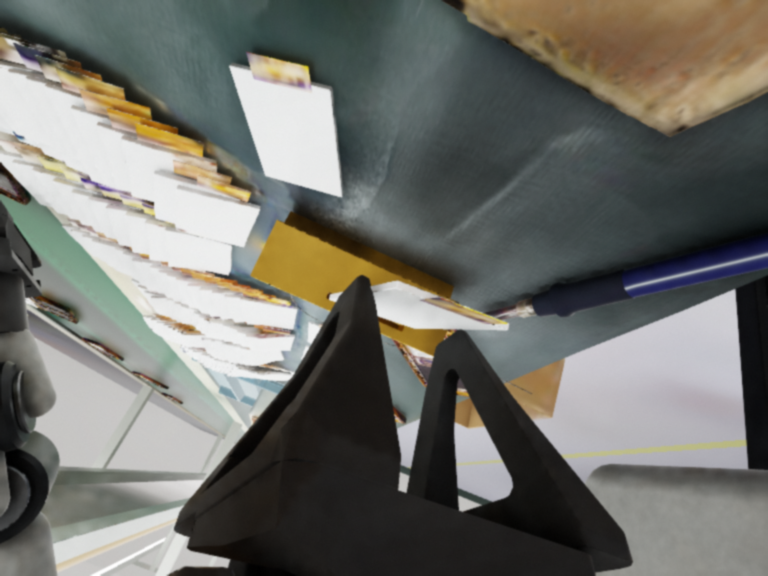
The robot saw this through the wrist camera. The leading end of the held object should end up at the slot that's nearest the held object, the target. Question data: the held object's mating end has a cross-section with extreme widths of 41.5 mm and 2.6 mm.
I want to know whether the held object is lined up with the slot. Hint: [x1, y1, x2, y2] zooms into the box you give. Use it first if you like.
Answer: [280, 220, 490, 430]
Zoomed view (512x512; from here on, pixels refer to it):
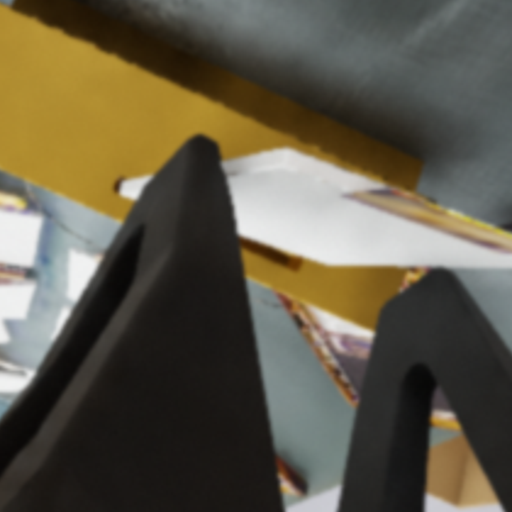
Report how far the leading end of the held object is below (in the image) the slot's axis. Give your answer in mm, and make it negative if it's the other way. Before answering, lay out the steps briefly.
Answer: Leading end at (229, 224), slot at (209, 224)
Gap along the axis ≈ 36.9 mm
Pushed straight in, it lands at (209, 225)
Its miss has a component of 1.1 px toward the bottom of the picture
Scale that way ≈ 4.83 px/mm
Offset = 1.1 / 4.83 = 0.2 mm
Final answer: 0.2
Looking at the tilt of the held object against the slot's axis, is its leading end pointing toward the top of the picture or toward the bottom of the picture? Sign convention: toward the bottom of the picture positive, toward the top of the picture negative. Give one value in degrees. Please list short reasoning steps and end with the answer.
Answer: Leading end at (229, 224)
50 mm back along its center line: (395, 219)
If it were straight, that would be at (273, 222)
The difference has a component of 3.4 px toward the top of the picture
At about 8.04 px/mm, that's 3.4 / 8.04 = 0.4 mm
Its tail end leans asin(0.4 / 50) = 0° that way
Final answer: 0
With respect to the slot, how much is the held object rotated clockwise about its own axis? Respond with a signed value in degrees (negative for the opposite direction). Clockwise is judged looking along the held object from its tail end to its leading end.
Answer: -7
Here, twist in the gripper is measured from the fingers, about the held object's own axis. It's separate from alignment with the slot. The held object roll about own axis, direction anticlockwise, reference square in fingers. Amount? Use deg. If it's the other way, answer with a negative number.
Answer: 8
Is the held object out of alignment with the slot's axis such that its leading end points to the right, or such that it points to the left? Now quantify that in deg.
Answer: left, 19°
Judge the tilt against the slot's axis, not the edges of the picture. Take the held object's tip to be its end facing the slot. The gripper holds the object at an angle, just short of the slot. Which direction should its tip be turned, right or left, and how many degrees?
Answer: Right, 19 degrees
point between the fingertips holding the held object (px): (305, 227)
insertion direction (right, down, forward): [-0.13, 0.06, 0.99]
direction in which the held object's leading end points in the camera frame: [-0.44, 0.06, 0.89]
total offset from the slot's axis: 0.3 mm
